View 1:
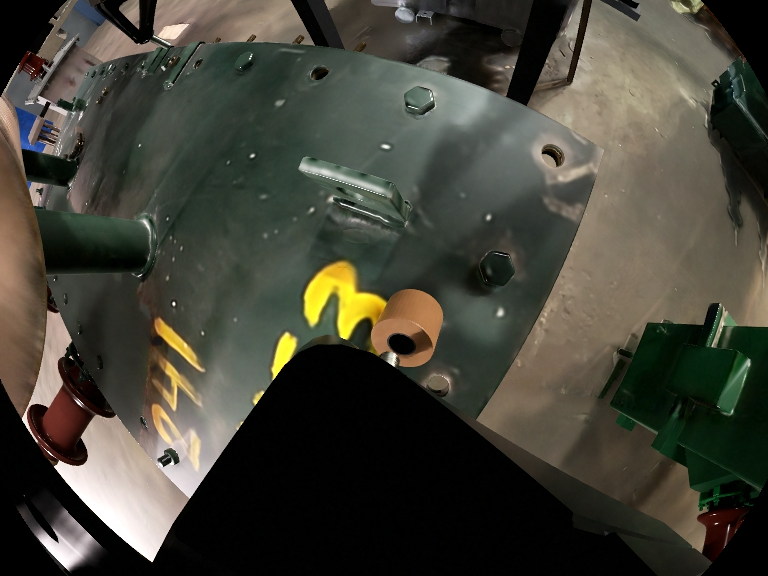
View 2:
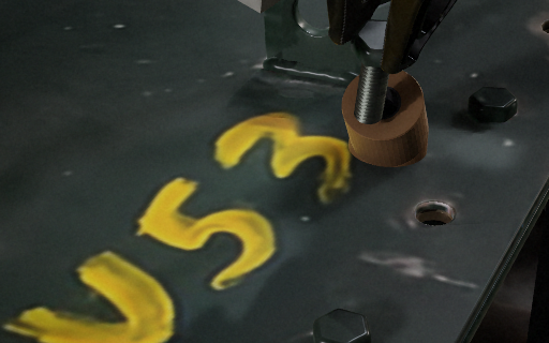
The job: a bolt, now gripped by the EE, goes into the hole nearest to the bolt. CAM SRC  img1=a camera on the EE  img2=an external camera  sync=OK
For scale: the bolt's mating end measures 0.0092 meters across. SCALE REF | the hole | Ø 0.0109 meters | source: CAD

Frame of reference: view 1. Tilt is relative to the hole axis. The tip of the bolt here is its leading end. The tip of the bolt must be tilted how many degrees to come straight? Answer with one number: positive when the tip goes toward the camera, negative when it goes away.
+20°
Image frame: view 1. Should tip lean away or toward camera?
toward
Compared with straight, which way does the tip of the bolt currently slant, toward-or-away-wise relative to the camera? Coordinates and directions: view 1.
Away from the camera
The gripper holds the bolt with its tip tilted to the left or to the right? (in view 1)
The tip is tilted to the left.
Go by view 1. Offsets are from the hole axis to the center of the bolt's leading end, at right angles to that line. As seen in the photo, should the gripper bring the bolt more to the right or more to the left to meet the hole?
It should bring it more to the right.
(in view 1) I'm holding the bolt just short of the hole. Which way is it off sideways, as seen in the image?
Left.
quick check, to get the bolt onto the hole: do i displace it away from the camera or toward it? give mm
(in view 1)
toward the camera, 8 mm
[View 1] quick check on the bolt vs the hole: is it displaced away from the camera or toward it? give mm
away from the camera, 8 mm
